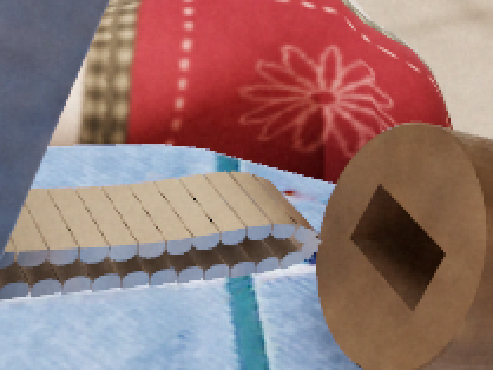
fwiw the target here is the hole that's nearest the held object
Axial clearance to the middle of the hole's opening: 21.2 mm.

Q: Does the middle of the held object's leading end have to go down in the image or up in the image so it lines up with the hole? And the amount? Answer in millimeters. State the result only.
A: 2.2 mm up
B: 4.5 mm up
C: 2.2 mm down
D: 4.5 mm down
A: C
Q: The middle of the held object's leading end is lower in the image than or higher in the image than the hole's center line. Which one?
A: Higher
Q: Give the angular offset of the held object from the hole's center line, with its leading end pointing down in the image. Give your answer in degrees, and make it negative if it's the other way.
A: -11
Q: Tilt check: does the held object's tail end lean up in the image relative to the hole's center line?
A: No
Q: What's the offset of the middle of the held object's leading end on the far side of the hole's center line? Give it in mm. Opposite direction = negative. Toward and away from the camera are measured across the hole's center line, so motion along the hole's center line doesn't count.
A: -0.4
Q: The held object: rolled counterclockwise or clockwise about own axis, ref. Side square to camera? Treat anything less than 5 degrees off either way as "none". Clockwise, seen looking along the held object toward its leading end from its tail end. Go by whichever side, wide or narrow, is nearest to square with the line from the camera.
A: Clockwise
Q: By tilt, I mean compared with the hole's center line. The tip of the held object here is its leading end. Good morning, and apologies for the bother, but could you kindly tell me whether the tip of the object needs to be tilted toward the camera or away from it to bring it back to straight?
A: Away
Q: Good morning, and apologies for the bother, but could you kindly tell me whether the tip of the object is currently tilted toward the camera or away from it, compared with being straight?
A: Toward
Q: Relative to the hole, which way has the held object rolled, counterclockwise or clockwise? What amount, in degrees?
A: Counterclockwise, 7 degrees
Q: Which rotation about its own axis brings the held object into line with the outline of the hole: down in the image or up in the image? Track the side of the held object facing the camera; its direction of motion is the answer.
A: Down
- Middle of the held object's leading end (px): (296, 217)
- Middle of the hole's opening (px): (395, 245)
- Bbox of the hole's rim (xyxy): [349, 182, 446, 312]
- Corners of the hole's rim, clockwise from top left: (379, 182), (446, 253), (413, 312), (349, 238)
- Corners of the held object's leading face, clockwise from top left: (275, 178), (323, 230), (318, 258), (270, 205)
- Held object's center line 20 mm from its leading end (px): (163, 226)
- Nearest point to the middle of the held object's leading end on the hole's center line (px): (291, 231)
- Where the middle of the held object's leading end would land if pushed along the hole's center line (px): (399, 232)
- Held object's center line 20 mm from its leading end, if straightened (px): (179, 200)
